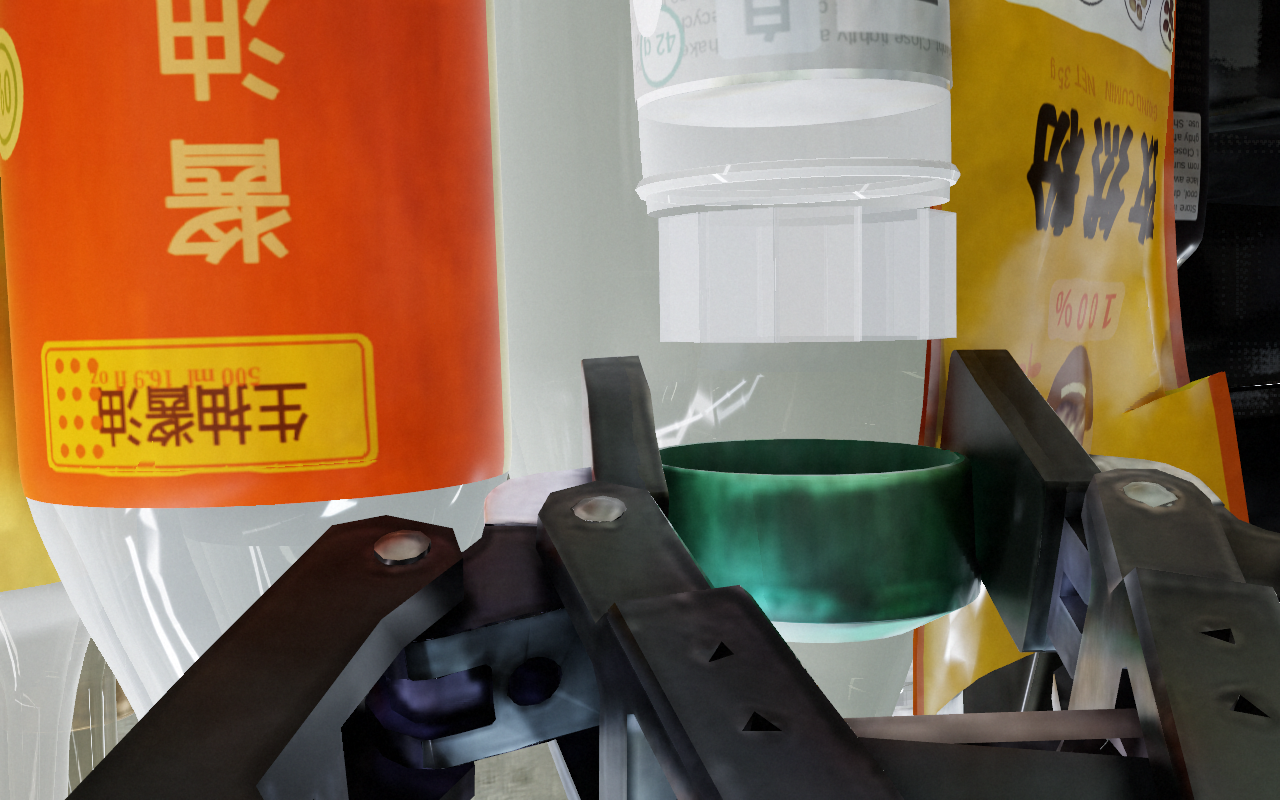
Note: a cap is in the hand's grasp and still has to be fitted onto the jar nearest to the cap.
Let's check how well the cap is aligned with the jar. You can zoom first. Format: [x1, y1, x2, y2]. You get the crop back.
[490, 140, 980, 630]
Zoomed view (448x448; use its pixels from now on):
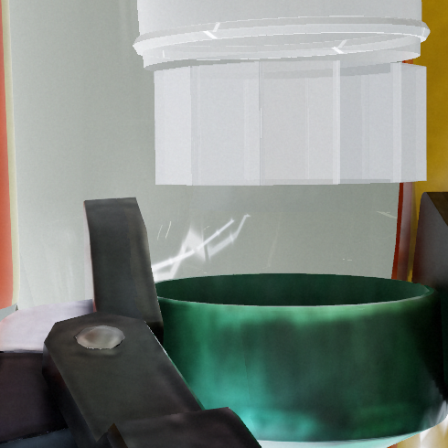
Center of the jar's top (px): (286, 182)
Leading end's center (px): (284, 287)
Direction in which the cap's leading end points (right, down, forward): [-0.01, -1.00, -0.07]
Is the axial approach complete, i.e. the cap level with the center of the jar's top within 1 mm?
No
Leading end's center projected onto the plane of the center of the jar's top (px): (282, 183)
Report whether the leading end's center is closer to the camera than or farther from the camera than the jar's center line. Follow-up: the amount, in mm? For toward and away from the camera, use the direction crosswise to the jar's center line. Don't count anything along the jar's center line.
Can't tell exactly from this view: probably between 22.0 mm closer and 2.0 mm farther. I'd look again from closer, or from another side.
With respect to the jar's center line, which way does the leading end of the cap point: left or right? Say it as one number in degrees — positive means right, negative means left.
0.8
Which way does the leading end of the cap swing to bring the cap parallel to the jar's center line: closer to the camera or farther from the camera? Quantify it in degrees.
Farther, 0.4 degrees
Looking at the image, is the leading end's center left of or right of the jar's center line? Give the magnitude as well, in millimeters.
Left, 0.5 mm
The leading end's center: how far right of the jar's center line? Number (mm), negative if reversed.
-0.5
